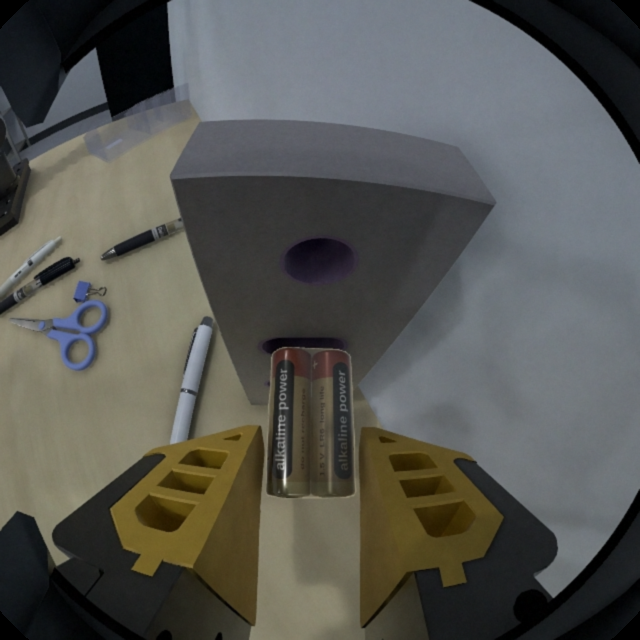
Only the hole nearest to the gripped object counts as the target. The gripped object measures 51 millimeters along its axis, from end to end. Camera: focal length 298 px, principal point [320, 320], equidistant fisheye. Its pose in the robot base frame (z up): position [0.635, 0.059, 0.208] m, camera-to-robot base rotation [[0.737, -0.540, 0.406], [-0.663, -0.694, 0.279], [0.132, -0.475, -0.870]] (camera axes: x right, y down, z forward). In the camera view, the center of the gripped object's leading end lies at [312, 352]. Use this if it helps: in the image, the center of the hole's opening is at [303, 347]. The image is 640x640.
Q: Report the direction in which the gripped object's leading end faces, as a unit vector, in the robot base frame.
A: [0.67, 0.74, -0.01]
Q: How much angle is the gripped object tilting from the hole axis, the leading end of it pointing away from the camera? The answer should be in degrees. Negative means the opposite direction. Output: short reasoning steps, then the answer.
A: If it were straight, the gripped object would be seen about 68° from end-on
It's seen about 67° from end-on
Its tail end leans 68 - 67 = 1° nearer to the camera, so its leading end points further from the camera
Final answer: 1
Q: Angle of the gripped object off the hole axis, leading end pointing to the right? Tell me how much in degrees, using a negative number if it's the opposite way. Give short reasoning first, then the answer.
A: Leading end at [312, 352]
50 mm back along its center line: [311, 496]
If it were straight, that would be at [320, 495]
The difference has a component of 9.2 px to the left
At about 3.16 px/mm, that's 9.2 / 3.16 = 2.9 mm
Its tail end leans asin(2.9 / 50) = 3° that way, so its leading end points to the right
Final answer: 3
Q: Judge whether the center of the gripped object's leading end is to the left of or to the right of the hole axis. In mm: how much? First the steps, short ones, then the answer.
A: Leading end at [312, 352], hole at [303, 347]
Gap along the axis ≈ 3.8 mm
Pushed straight in, it lands at [311, 343]
Its miss has a component of 8.5 px to the right
Scale that way ≈ 2.69 px/mm
Offset = 8.5 / 2.69 = 3.2 mm
Final answer: 3.2 mm right
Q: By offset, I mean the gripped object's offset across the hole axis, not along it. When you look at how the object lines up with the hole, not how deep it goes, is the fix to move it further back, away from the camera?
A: Yes
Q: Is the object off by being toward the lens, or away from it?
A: Toward the lens, 3.5 mm.
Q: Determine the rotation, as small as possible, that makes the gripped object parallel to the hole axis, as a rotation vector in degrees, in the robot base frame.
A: [1, 0, 3]
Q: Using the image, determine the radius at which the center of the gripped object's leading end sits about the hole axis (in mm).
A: 4.7
